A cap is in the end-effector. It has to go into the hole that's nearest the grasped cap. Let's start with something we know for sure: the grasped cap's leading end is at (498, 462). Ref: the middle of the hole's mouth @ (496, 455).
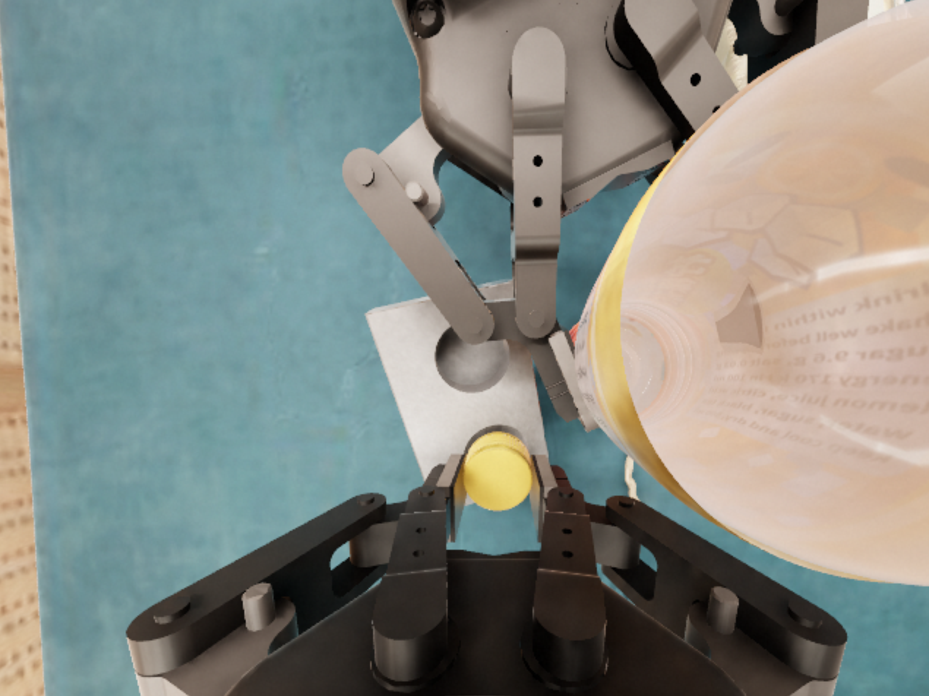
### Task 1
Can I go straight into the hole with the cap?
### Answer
No. Tilt the cap's back end 7° to the right and 14° away from the viewer, pivoting on its leading end. Then push it straight in.
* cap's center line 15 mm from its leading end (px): (498, 474)
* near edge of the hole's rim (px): (486, 427)
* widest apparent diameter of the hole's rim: 66 px
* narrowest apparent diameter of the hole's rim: 57 px
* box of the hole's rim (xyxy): [463, 424, 528, 483]
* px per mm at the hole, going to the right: 2.0
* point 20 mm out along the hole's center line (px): (505, 476)
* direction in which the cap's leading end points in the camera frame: [-0.01, -0.17, 0.99]
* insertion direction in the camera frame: [-0.21, -0.35, 0.91]
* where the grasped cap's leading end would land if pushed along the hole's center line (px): (495, 454)
